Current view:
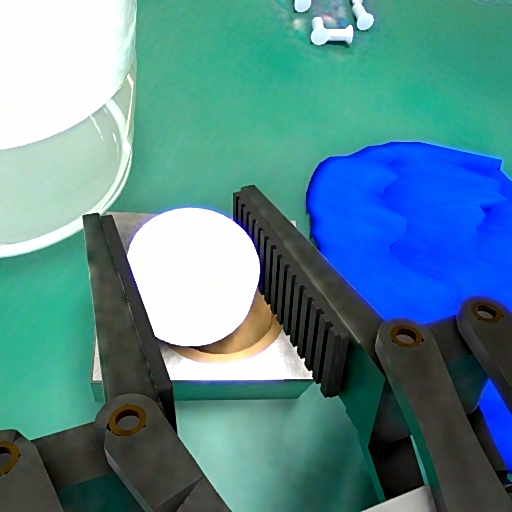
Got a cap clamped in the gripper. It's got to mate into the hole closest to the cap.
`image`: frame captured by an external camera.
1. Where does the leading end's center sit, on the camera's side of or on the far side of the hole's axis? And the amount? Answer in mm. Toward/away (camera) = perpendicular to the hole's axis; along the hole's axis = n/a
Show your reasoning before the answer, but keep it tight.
Leading end at [190, 288], hole at [218, 295]
Gap along the axis ≈ 5.7 mm
Pushed straight in, it lands at [188, 296]
Its miss has a component of 7.8 px towards the camera
Scale that way ≈ 3.05 px/mm
Offset = 7.8 / 3.05 = 2.6 mm
=> 2.6 mm to the camera's side
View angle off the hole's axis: 26°
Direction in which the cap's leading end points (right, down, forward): [-0.18, 0.49, 0.85]
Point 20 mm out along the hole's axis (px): [227, 264]
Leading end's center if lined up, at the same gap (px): [220, 287]
